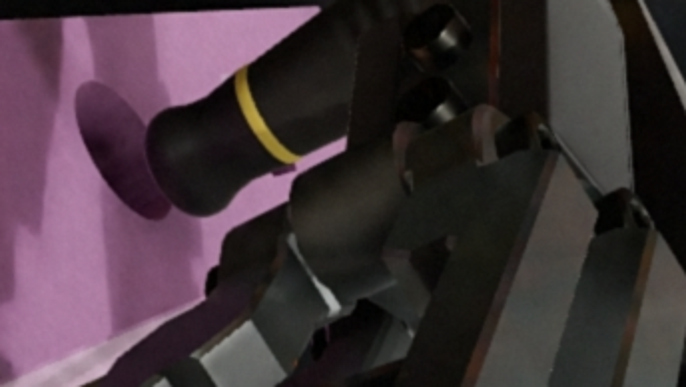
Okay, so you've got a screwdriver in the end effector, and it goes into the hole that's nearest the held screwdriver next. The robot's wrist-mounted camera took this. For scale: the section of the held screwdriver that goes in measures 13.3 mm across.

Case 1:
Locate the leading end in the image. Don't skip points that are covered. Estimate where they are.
(168, 174)

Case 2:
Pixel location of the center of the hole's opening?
(124, 149)

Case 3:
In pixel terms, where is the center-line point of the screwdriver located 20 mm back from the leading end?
(314, 87)

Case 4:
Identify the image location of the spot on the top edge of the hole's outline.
(84, 81)

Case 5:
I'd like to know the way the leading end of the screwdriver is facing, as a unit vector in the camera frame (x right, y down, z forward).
[-0.82, 0.52, 0.23]

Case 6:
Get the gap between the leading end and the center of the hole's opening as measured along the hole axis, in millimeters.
5.0 mm

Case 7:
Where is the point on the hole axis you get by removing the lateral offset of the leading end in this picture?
(159, 128)

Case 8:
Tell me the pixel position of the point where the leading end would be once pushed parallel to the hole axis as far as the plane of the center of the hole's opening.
(132, 196)

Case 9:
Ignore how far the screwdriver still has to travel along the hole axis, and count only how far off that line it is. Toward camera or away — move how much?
4.5 mm away from the camera.

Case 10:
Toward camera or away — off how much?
4.5 mm toward the camera.

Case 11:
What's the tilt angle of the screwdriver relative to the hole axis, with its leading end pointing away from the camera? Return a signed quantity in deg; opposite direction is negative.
+1

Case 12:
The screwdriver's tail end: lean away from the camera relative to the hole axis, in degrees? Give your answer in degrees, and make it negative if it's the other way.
-1

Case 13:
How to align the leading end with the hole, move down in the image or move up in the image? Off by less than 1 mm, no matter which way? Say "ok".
up
